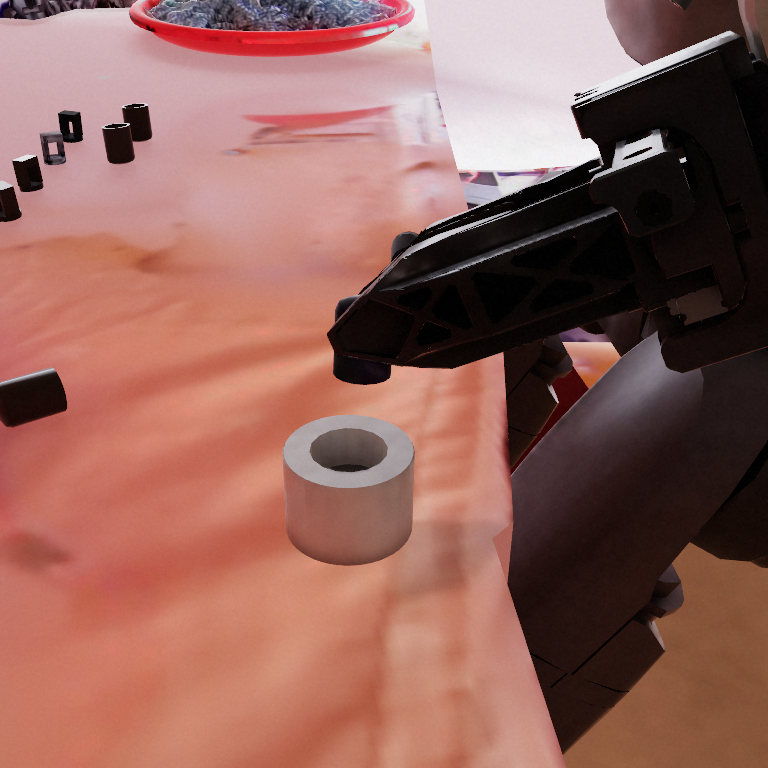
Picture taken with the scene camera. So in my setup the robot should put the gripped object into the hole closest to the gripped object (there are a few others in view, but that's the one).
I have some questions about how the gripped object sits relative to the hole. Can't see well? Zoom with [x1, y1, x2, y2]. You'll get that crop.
[240, 310, 420, 490]
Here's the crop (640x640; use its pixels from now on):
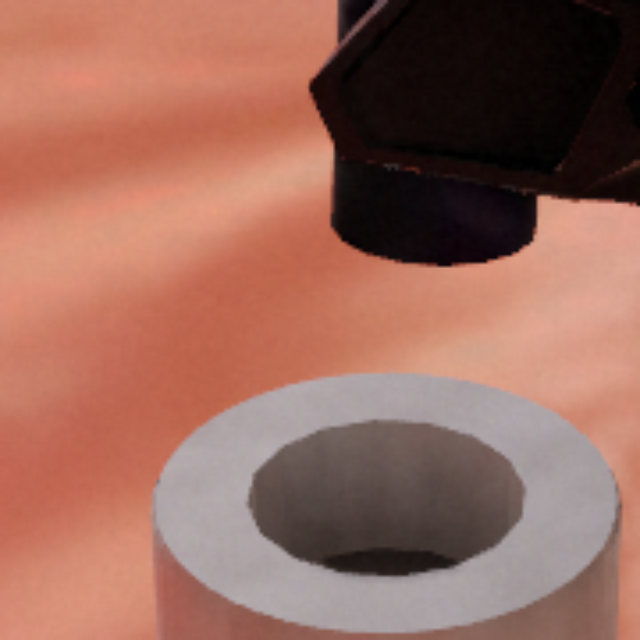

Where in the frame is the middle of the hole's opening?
(386, 495)

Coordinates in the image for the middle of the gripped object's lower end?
(434, 225)

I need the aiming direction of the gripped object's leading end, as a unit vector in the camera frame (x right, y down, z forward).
[-0.05, 0.92, 0.40]

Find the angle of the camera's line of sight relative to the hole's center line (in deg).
55.8°

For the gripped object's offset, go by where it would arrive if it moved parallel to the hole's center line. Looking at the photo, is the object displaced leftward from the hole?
No

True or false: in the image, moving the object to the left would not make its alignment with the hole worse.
True

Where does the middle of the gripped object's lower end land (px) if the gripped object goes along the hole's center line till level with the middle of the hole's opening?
(433, 487)

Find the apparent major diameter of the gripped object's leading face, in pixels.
206 px

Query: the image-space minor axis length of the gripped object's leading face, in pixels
79 px

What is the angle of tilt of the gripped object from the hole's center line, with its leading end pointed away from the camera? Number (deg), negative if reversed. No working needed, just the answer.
-7.0

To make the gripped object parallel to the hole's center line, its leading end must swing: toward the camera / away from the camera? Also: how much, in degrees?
away, 7.0°

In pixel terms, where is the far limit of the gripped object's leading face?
(432, 186)
